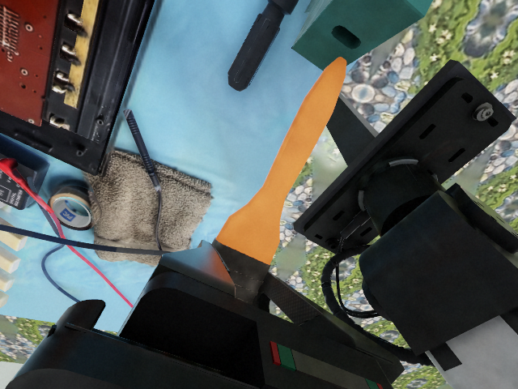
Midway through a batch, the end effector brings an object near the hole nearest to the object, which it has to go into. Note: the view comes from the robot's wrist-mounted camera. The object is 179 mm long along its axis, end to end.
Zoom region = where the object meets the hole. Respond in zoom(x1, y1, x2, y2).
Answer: zoom(270, 0, 470, 200)
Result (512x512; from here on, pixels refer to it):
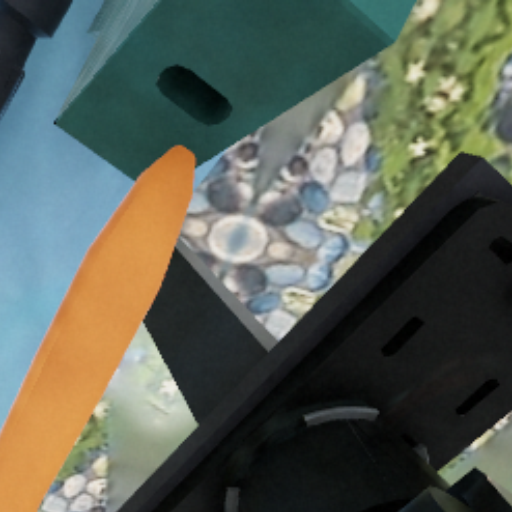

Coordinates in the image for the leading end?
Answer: [182, 155]

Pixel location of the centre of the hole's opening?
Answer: [193, 96]

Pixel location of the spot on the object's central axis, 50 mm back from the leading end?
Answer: [75, 363]

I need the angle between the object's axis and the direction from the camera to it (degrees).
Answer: 57.4 degrees

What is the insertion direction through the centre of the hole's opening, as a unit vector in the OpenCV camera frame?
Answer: [0.46, -0.89, 0.01]

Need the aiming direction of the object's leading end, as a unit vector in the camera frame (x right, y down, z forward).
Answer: [0.46, -0.89, 0.04]

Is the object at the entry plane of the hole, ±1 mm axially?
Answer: no

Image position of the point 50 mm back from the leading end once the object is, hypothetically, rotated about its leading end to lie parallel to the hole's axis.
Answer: [74, 365]

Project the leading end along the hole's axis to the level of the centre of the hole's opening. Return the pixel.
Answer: [198, 124]

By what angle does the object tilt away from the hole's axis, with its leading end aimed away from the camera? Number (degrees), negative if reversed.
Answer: +1.6

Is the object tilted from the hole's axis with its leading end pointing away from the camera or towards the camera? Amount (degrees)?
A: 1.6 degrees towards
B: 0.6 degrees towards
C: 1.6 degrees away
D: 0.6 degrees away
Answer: C

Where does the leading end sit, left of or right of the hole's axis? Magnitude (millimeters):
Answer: right, 3 mm

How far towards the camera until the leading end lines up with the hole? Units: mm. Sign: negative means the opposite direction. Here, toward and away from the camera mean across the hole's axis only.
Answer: +7
